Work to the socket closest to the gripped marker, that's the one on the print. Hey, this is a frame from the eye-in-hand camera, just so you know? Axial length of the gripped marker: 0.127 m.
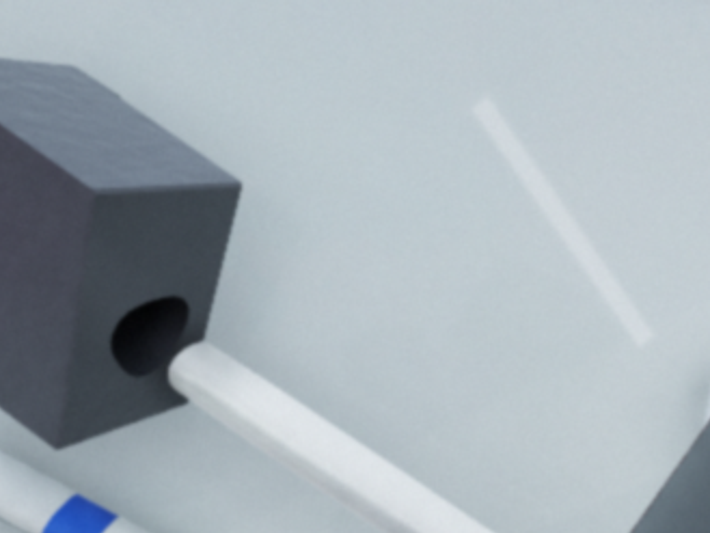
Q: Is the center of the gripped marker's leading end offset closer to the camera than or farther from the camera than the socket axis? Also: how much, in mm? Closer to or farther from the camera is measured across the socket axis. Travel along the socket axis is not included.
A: 13 mm farther
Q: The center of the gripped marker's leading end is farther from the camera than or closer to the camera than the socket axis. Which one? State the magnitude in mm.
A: 13 mm farther
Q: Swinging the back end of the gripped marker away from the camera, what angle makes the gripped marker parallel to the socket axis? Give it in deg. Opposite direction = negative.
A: -8.8
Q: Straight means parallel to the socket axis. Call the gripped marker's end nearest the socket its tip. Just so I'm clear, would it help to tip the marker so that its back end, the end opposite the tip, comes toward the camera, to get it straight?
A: Yes
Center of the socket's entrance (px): (150, 335)
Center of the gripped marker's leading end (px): (184, 362)
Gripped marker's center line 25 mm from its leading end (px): (282, 429)
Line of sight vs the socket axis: 56.1 deg
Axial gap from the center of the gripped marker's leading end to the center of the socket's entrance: 1 mm
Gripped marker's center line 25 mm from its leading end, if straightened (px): (274, 428)
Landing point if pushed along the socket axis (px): (179, 359)
